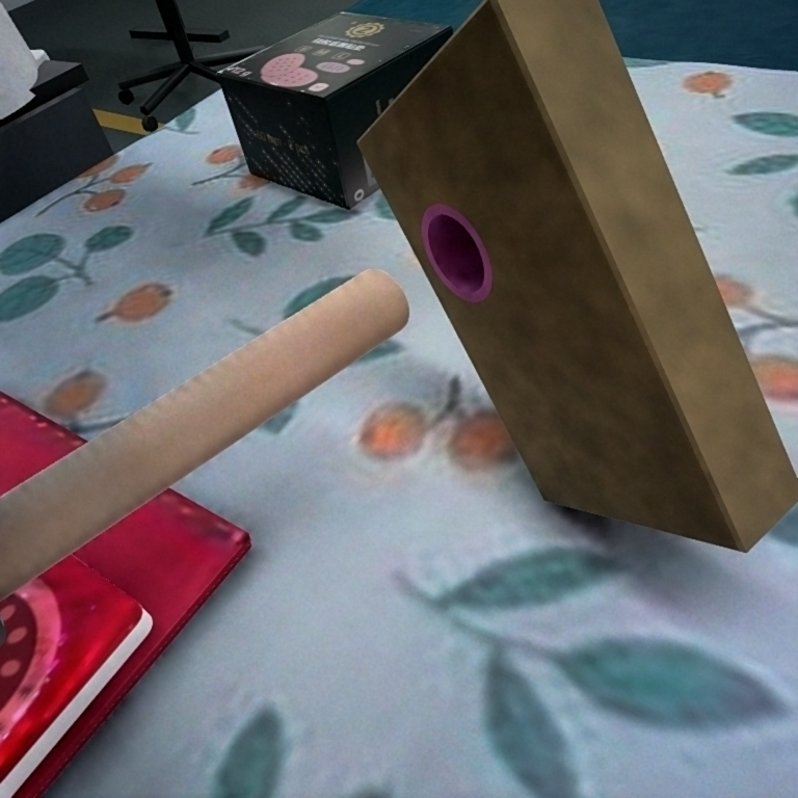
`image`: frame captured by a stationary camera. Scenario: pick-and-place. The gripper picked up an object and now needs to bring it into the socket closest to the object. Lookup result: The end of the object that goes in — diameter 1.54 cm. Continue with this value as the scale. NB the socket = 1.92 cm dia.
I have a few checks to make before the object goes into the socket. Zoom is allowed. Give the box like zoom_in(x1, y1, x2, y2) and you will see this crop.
zoom_in(190, 140, 580, 530)
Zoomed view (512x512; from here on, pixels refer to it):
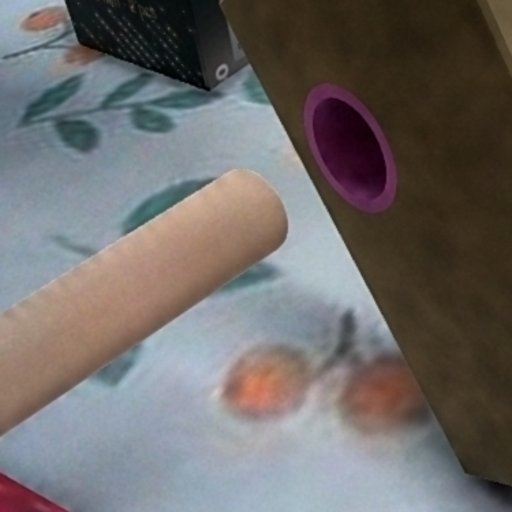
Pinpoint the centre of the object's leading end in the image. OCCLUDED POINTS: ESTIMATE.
x=272, y=198
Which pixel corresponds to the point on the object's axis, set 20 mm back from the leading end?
x=178, y=259
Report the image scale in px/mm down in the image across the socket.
5.9
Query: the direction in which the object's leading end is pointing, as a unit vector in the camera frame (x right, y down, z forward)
[0.76, -0.55, 0.34]
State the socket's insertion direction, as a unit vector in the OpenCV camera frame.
[0.78, -0.52, 0.33]
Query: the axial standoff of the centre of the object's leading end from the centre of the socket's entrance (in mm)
15
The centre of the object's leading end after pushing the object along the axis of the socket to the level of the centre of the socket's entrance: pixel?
x=338, y=159
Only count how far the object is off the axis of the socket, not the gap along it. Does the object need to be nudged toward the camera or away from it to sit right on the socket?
Toward it
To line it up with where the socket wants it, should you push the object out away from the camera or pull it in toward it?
Pull in
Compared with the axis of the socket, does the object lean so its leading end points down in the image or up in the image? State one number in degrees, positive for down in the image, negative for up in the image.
-2.0
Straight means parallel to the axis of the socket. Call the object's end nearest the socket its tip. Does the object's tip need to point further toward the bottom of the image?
Yes
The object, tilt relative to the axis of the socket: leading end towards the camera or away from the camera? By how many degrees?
0.7 deg away
